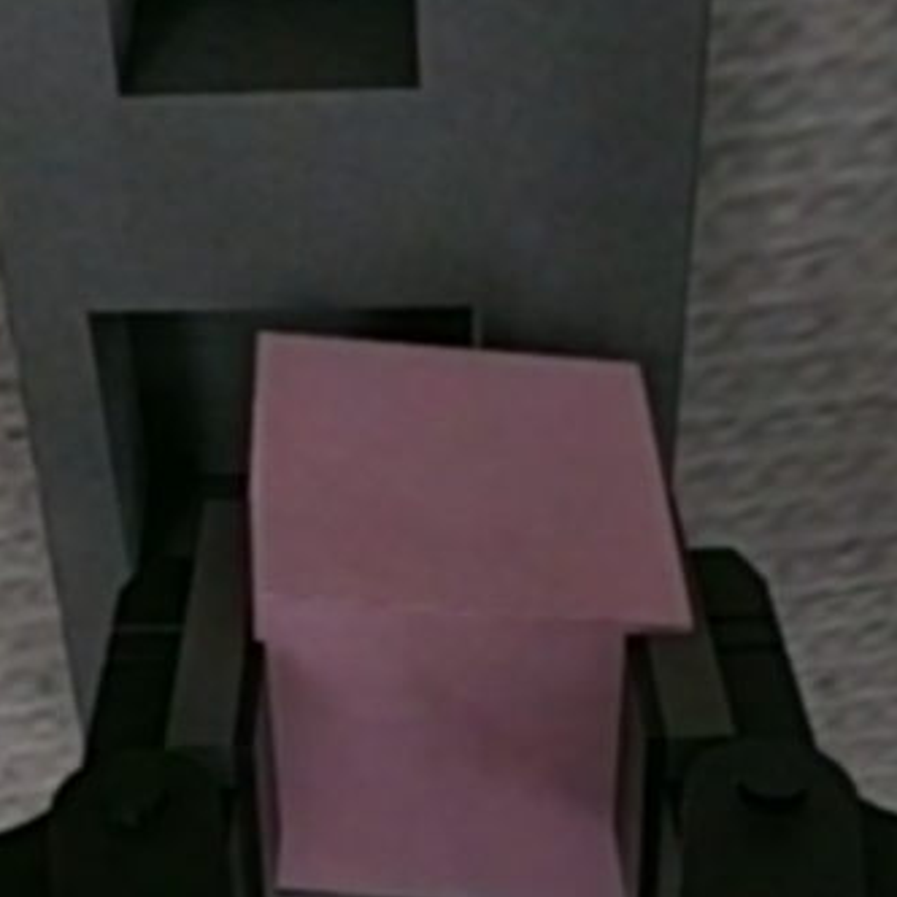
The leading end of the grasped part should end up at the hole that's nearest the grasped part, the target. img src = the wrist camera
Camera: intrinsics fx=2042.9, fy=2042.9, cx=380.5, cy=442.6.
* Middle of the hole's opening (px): [295, 460]
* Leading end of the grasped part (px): [433, 496]
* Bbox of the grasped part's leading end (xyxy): [241, 331, 644, 641]
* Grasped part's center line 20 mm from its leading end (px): [438, 640]
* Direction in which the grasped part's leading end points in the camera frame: [0.00, -0.62, 0.79]
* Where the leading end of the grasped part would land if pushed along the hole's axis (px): [430, 443]
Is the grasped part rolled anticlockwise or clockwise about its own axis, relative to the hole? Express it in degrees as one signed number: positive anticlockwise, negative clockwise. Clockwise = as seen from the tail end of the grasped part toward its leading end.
-7
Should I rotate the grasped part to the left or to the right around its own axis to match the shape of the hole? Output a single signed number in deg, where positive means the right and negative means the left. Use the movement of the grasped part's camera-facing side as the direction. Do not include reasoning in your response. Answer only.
-7
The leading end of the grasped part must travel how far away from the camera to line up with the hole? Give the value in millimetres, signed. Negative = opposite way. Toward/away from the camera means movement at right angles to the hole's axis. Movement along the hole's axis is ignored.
2.2
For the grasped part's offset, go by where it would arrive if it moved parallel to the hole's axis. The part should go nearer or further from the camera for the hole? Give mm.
Further, 2.2 mm.
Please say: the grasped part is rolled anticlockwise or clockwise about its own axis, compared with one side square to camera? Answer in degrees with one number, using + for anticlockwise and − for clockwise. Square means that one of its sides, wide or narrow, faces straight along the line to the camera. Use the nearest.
-7
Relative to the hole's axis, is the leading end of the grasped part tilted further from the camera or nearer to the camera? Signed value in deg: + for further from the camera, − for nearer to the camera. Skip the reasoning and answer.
1
